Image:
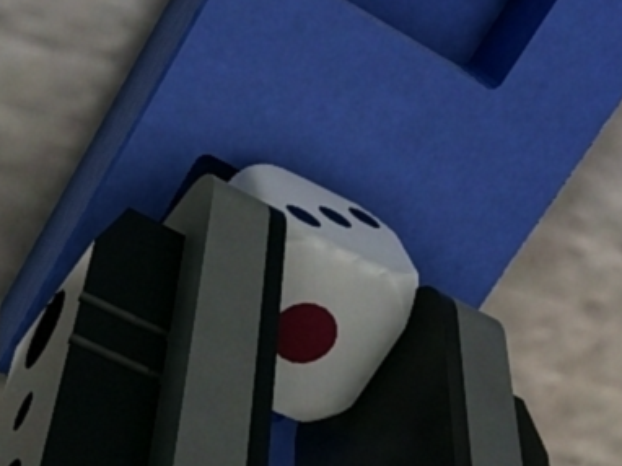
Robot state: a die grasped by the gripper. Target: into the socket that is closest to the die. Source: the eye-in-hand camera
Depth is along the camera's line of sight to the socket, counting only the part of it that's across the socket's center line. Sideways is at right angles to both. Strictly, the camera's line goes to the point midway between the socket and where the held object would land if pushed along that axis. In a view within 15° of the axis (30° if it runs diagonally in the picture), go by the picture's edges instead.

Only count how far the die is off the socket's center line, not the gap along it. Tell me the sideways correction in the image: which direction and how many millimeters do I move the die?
Left, 5 mm
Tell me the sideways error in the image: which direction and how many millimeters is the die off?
Right, 5 mm
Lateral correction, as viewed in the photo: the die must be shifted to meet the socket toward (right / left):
Left
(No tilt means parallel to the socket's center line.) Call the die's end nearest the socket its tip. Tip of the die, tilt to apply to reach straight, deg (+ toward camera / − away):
-2°
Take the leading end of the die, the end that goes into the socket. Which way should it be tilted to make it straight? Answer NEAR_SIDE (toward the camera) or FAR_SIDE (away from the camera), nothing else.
FAR_SIDE
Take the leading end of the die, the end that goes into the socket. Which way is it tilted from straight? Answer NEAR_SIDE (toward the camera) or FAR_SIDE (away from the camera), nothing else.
NEAR_SIDE
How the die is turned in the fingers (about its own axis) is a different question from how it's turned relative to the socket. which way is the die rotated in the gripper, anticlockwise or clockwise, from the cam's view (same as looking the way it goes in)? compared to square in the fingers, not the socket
anticlockwise
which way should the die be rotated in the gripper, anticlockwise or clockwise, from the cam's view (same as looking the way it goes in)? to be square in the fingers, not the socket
clockwise
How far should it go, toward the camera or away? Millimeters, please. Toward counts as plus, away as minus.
-3 mm
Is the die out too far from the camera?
No
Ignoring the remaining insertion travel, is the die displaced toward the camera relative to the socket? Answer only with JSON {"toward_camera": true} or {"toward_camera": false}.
{"toward_camera": true}
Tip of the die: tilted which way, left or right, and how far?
3° to the right
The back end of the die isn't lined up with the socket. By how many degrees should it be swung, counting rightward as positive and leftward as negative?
+3°
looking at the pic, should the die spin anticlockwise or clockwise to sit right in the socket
clockwise
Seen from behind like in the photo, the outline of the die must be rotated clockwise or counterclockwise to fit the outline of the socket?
clockwise
